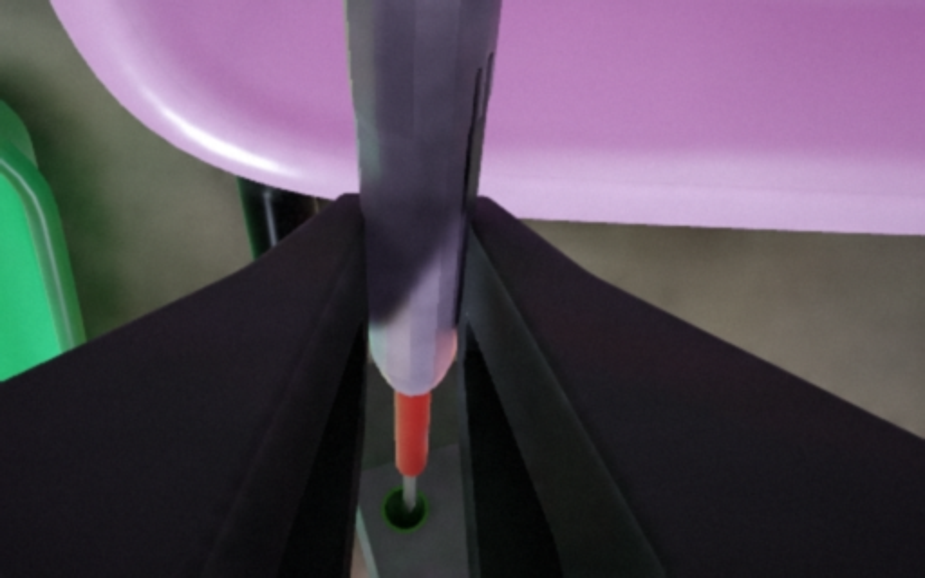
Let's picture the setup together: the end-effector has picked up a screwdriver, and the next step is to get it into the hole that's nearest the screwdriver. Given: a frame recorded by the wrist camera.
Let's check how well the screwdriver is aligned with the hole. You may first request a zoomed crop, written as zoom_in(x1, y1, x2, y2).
zoom_in(340, 388, 530, 578)
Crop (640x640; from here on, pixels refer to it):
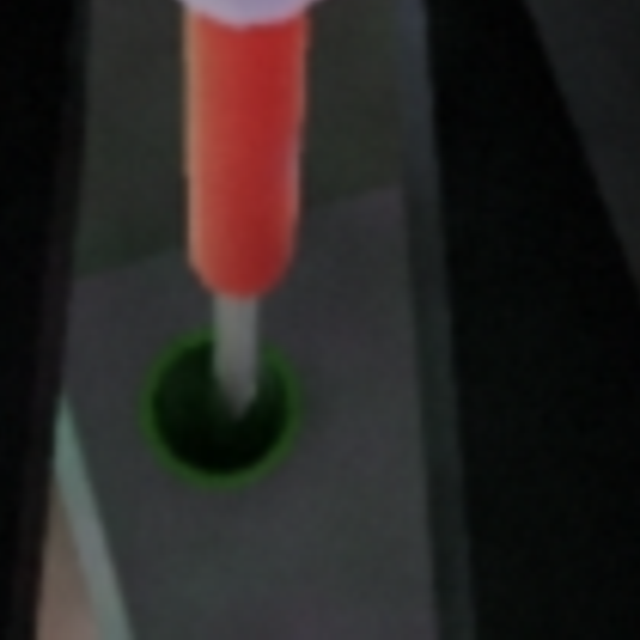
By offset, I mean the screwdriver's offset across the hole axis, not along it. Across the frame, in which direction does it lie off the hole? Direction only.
right
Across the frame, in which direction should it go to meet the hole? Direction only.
left
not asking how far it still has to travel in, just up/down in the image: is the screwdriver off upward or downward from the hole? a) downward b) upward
a
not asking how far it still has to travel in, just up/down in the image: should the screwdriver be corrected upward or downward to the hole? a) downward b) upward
b
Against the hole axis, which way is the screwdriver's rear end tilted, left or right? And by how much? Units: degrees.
1 degree left
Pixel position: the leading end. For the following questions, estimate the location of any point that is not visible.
(237, 409)
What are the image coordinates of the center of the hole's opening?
(220, 406)
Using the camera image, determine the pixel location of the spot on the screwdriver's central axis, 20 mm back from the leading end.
(240, 268)
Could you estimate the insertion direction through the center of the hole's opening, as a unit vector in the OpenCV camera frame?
[-0.07, 0.45, 0.89]
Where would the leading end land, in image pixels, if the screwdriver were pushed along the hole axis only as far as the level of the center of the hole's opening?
(234, 438)
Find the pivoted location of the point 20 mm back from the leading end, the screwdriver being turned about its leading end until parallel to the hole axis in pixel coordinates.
(248, 302)
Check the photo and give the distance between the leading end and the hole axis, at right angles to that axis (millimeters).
1.8
